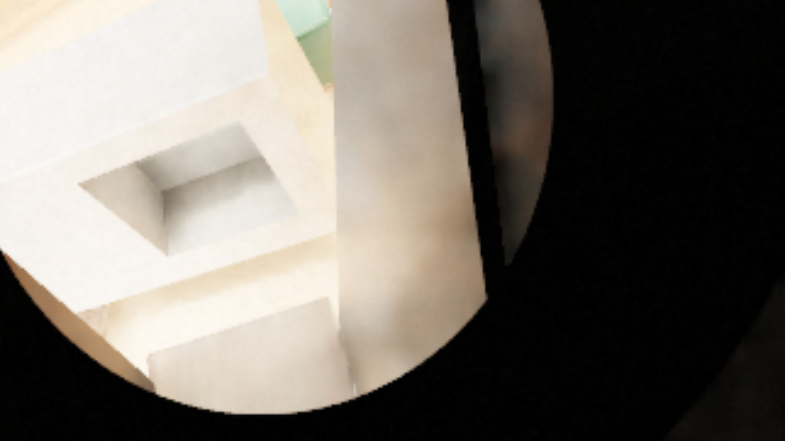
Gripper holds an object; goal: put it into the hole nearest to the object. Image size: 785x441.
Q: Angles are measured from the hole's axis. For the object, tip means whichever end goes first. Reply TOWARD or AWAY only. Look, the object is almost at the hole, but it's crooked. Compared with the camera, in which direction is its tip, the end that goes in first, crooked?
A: AWAY

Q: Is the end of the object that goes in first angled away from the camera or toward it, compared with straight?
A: away

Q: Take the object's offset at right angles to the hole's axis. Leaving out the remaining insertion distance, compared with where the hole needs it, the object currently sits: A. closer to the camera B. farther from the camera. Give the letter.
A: A

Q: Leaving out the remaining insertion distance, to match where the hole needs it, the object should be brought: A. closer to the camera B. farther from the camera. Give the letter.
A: B

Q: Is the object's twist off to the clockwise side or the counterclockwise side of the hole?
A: clockwise

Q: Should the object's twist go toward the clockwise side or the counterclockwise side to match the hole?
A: counterclockwise

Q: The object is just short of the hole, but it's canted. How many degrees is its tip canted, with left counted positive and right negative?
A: +3°

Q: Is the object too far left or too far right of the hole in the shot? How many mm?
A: Right, 8.0 mm

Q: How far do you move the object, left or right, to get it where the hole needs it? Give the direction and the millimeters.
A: 8.0 mm left

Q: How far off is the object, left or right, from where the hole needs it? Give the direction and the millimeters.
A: 8.0 mm right
